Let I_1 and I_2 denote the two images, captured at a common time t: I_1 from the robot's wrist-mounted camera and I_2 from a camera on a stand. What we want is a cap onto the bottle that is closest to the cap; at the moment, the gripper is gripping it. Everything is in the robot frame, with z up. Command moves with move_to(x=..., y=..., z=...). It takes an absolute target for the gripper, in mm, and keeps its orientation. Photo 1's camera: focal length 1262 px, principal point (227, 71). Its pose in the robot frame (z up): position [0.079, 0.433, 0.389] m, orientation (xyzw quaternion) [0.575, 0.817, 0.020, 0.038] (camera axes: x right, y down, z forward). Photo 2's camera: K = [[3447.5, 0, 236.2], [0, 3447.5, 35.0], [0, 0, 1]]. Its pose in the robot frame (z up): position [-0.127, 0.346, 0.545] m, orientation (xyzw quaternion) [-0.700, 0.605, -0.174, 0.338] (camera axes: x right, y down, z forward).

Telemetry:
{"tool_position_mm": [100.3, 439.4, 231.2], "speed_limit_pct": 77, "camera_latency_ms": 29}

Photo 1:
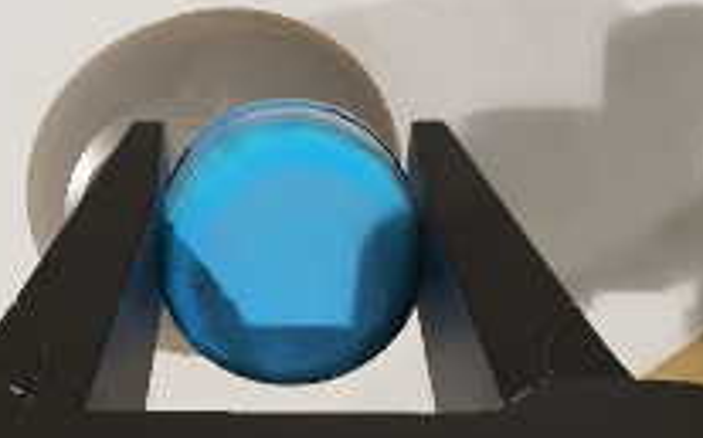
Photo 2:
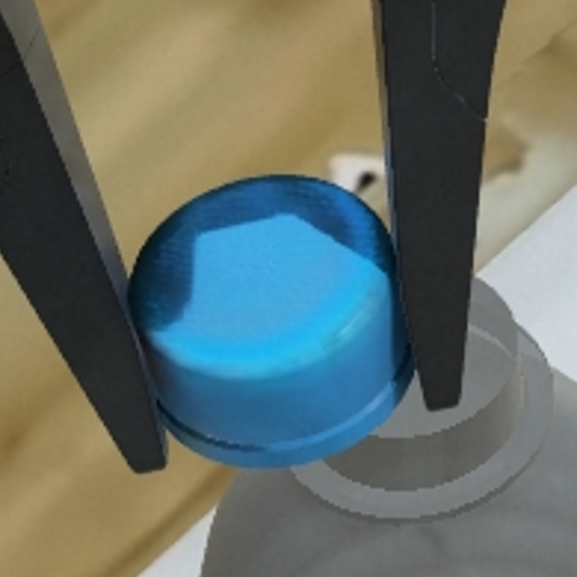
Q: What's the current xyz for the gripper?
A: [100.3, 439.4, 231.2]
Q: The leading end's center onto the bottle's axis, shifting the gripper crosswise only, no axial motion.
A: move_to(x=106.6, y=426.3, z=231.2)
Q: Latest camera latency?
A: 29 ms
